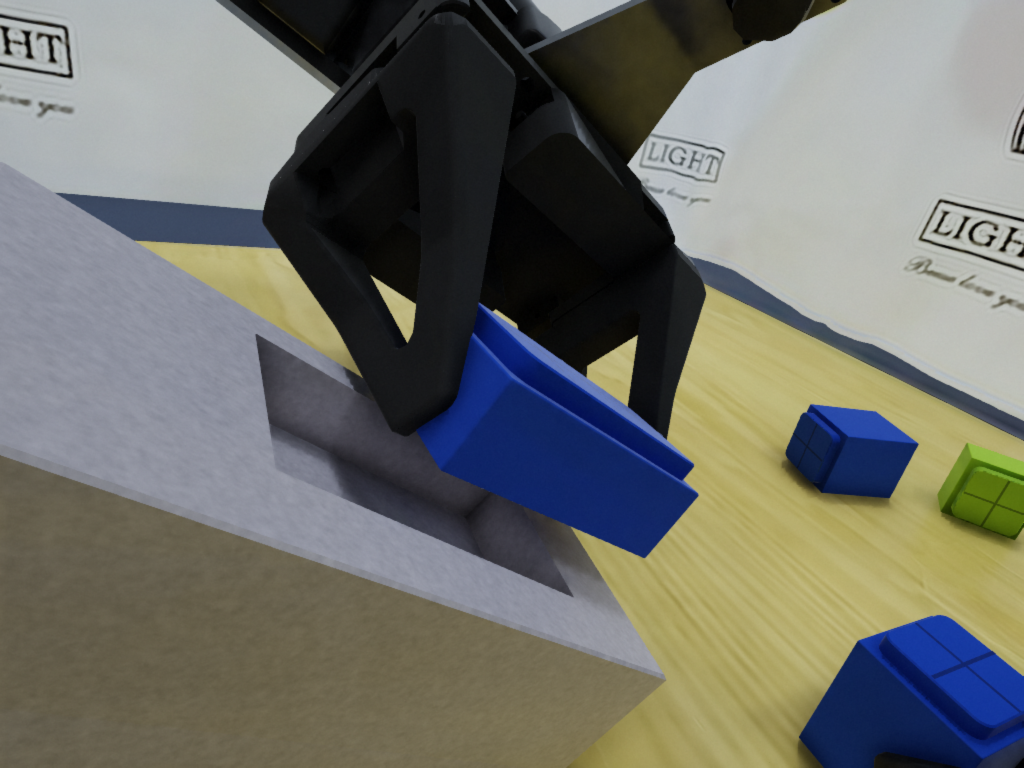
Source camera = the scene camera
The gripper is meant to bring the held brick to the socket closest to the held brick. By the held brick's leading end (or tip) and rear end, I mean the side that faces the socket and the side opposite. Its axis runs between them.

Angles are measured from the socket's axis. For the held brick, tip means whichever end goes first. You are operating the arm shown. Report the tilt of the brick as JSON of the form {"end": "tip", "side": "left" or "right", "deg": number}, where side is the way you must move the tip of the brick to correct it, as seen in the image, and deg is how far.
{"end": "tip", "side": "left", "deg": 6}
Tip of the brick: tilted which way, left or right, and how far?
6° to the right
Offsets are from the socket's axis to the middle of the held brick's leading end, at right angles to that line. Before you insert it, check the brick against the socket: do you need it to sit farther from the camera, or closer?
Closer
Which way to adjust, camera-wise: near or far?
Near.
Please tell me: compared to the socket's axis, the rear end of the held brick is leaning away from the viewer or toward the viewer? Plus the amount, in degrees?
away, 1°
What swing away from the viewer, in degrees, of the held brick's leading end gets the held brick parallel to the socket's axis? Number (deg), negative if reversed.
1
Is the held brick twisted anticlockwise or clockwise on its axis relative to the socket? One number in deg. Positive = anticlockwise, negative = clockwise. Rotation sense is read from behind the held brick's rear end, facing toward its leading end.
1
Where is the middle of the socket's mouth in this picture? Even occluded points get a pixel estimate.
(426, 474)
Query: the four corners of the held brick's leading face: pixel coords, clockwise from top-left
(383, 378), (573, 477), (645, 559), (439, 470)
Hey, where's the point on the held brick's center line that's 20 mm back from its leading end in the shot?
(580, 402)
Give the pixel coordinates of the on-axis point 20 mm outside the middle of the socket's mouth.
(500, 398)
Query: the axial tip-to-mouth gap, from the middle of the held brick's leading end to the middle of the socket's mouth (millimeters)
7.7 mm
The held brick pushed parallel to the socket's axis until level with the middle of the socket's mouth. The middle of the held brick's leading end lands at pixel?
(498, 499)
